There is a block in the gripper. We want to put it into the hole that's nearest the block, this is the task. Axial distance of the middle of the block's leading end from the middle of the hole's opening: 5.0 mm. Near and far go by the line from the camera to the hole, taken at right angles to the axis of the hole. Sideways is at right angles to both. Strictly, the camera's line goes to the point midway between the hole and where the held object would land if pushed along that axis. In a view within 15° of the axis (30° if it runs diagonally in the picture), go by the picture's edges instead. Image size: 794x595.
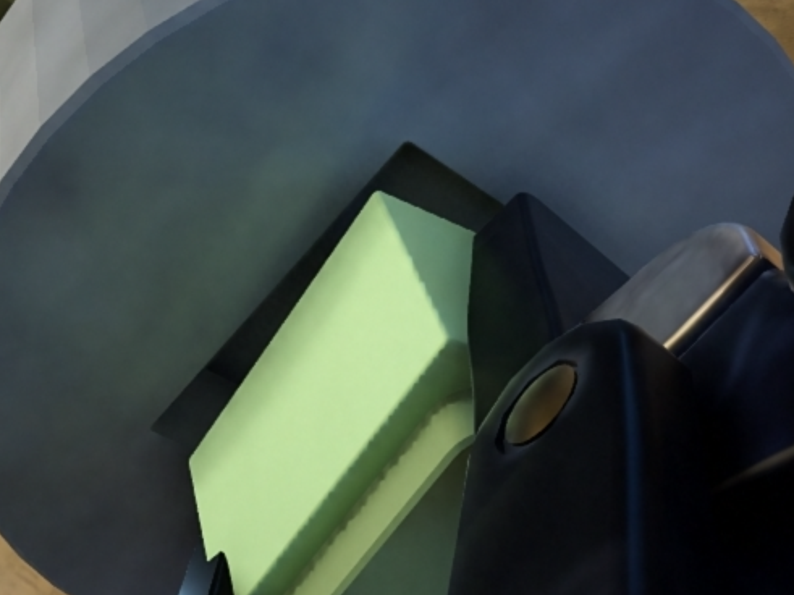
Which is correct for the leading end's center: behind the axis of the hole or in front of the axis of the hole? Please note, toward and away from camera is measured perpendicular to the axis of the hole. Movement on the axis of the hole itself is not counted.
In front
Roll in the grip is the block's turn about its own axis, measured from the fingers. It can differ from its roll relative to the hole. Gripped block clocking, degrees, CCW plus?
+8°
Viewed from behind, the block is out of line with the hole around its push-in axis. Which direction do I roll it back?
Clockwise
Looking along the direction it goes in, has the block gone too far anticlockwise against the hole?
Yes
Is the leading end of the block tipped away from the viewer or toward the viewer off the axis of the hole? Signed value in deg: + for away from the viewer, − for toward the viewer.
0
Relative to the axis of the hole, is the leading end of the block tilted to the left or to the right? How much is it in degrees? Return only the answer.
0 degrees
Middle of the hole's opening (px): (416, 371)
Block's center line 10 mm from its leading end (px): (454, 461)
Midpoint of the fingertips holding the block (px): (444, 425)
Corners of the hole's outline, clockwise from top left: (407, 138), (670, 317), (423, 548), (148, 429)
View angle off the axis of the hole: 44 degrees
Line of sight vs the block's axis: 45 degrees
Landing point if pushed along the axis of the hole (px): (405, 349)
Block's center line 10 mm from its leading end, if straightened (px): (454, 461)
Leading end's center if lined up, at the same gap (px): (431, 406)
